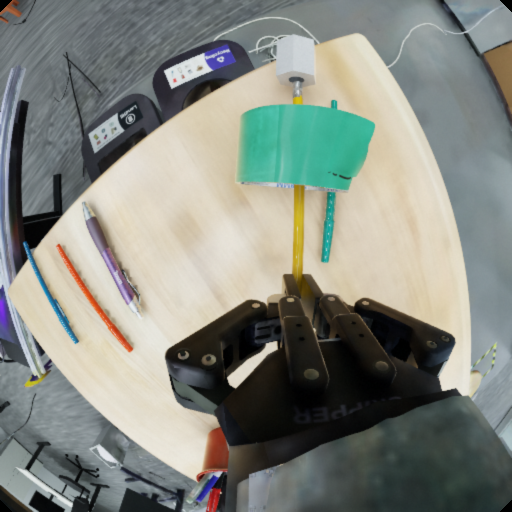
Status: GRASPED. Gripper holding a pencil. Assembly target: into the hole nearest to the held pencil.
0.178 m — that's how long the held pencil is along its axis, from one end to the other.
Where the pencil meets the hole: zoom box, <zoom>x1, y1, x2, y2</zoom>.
<zoom>240, 30, 340, 130</zoom>
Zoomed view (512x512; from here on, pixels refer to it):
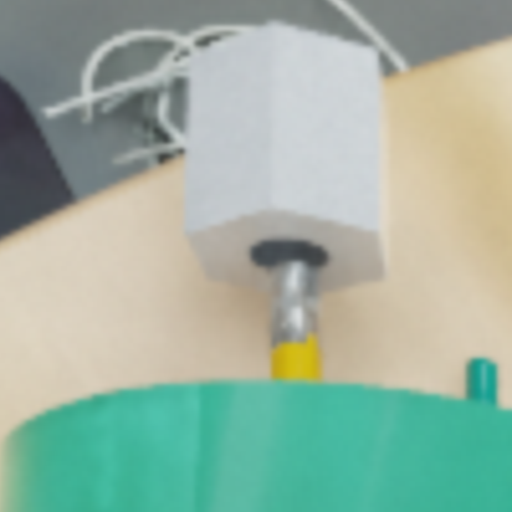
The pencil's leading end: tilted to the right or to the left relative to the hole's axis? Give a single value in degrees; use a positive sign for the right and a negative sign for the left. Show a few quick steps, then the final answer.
Leading end at (293, 274)
10 mm back along its center line: (295, 327)
If it were straight, that would be at (292, 331)
The difference has a component of 3.5 px to the right
At about 6.8 px/mm, that's 3.5 / 6.8 = 0.5 mm
Its back end leans asin(0.5 / 10) = 3° that way, so its leading end points to the left
Answer: -3
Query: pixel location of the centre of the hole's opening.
(288, 255)
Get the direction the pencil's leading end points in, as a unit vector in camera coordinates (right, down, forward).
[0.02, -0.99, -0.11]
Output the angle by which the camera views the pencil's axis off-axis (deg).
56
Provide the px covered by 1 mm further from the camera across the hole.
2.8
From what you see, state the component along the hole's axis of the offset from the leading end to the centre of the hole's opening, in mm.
3.6
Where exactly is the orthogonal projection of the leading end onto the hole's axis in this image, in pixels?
(288, 275)
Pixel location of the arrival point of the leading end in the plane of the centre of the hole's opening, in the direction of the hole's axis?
(293, 255)
